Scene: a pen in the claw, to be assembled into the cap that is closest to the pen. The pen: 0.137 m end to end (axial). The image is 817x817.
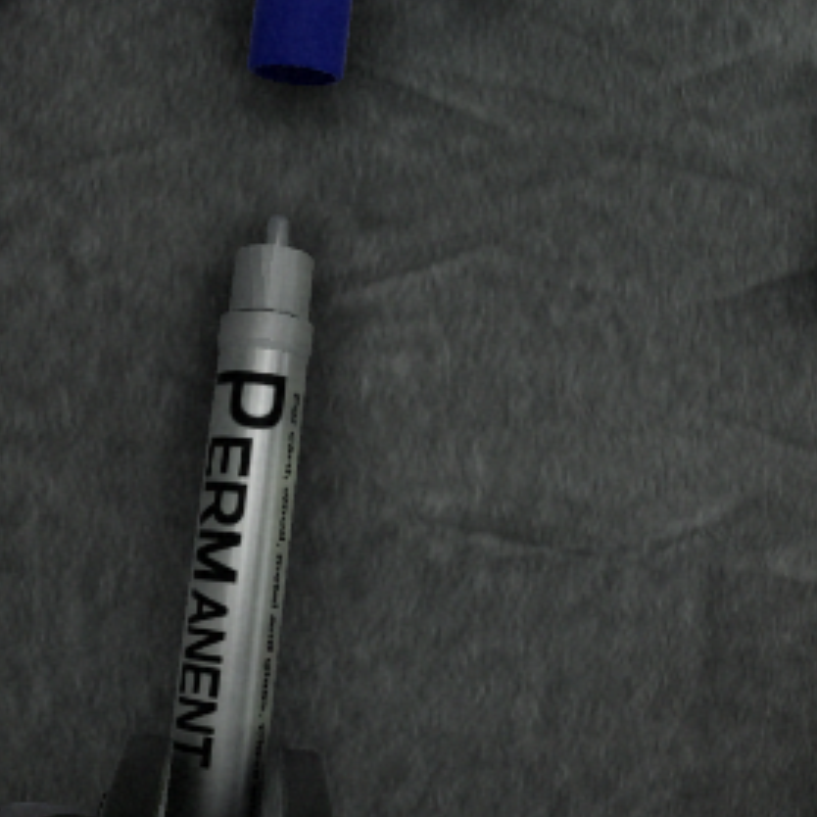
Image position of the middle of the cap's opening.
(294, 75)

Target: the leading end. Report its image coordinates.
(279, 215)

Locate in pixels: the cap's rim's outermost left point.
(253, 70)

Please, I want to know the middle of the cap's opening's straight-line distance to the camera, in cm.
18.5 cm

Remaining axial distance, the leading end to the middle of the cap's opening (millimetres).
23.9 mm

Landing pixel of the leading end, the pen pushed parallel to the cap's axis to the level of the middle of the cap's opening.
(295, 80)

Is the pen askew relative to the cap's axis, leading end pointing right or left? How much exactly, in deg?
0°

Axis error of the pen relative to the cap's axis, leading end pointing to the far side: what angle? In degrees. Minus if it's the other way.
16

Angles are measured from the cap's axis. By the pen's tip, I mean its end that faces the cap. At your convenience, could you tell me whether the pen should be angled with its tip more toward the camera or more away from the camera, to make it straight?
Toward

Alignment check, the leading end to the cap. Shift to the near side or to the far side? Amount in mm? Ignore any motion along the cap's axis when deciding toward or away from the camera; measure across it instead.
Unclear from this view: probably between 10.0 mm to the near side and 1.0 mm to the far side. I'd look again from closer, or from another side.

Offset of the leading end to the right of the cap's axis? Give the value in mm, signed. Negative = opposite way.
0.3
